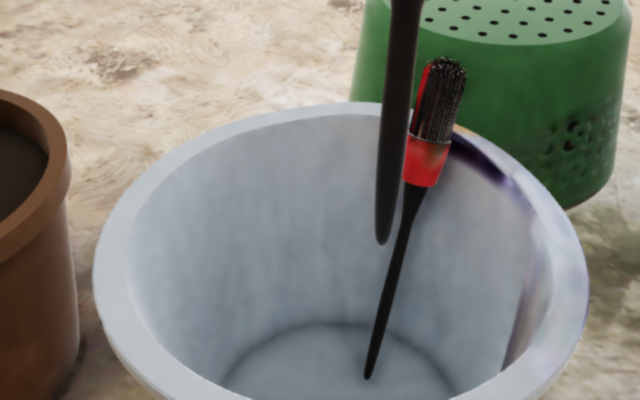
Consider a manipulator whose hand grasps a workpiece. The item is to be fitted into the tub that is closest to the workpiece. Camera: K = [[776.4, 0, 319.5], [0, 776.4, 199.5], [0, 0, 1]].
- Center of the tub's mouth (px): (342, 238)
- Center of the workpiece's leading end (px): (381, 241)
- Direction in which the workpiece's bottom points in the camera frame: [-0.02, 0.72, 0.70]
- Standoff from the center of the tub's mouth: 17.5 mm
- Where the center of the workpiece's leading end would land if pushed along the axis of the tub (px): (379, 271)
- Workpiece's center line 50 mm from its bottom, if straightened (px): (387, 147)
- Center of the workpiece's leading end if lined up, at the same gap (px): (343, 209)
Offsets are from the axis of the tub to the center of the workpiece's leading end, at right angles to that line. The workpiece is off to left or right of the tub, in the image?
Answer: Right
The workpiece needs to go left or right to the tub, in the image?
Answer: Left
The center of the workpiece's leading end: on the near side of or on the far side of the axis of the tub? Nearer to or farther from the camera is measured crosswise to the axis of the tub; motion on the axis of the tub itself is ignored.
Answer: Near side
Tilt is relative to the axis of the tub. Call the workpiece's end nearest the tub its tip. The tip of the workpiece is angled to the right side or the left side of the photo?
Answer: It is angled to the left side.
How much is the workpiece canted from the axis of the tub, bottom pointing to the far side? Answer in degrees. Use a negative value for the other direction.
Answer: 5.7
